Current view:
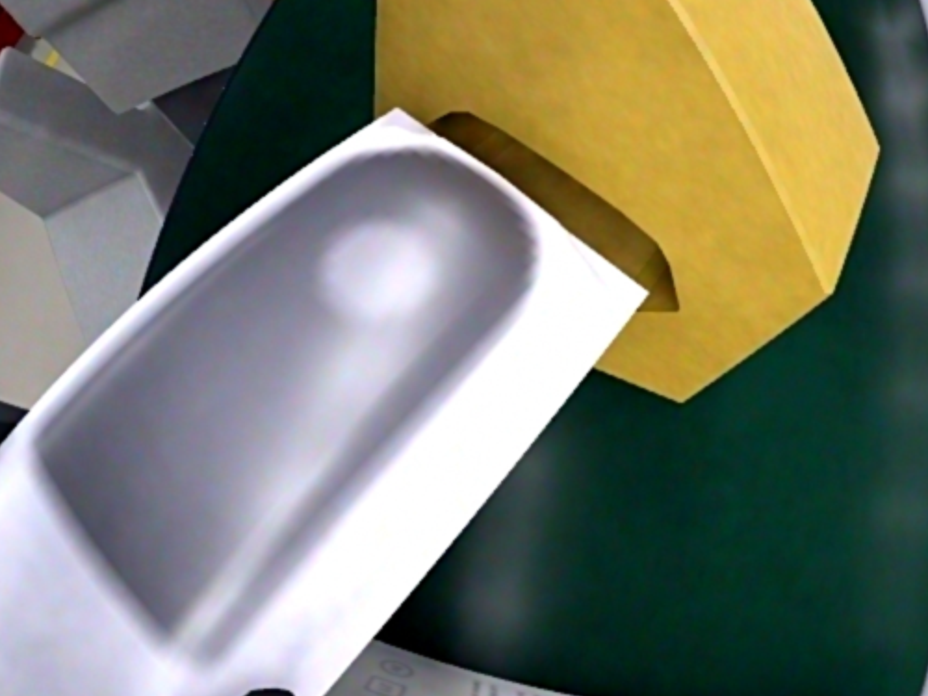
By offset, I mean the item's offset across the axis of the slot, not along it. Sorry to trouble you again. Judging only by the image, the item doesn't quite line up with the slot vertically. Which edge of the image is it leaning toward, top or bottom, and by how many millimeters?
Top, 6.0 mm
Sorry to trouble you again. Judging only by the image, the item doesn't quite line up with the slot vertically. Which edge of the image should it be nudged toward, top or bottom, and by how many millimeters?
Bottom, 6.0 mm
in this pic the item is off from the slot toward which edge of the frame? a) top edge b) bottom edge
a
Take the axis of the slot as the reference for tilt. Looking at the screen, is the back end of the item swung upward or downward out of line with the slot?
upward
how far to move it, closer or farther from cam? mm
farther, 2.9 mm
